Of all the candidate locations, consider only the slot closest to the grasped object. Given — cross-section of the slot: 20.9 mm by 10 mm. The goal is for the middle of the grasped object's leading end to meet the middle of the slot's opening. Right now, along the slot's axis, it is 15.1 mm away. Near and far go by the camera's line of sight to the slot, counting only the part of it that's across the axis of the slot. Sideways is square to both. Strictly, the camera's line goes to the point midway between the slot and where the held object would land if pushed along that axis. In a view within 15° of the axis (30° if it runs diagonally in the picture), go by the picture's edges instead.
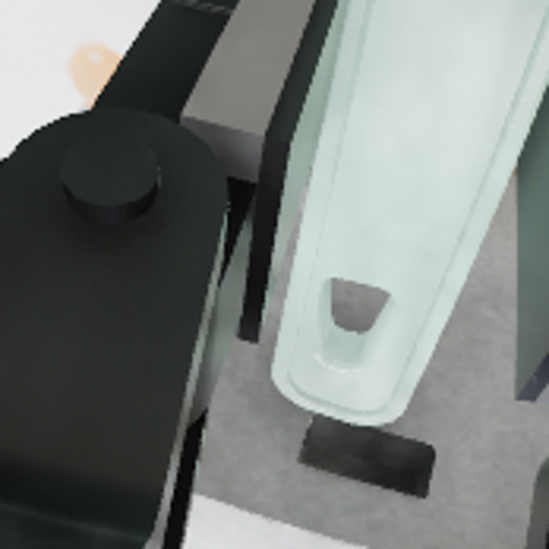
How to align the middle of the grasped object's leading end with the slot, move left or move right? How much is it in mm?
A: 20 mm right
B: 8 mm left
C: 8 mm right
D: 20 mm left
C
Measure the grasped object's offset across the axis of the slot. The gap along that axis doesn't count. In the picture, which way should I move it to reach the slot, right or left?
right
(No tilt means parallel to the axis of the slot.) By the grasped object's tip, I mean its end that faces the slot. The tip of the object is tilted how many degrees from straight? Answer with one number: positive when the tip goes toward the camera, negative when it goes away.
+4°
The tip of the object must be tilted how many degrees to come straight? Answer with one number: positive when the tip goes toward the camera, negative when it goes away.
-4°
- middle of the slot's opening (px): (368, 454)
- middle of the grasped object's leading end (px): (334, 396)
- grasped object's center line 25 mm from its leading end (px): (377, 285)
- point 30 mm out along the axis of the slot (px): (418, 356)
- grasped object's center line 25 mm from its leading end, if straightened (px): (372, 294)
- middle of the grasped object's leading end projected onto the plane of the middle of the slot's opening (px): (317, 441)
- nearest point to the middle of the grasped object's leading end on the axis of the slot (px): (391, 410)
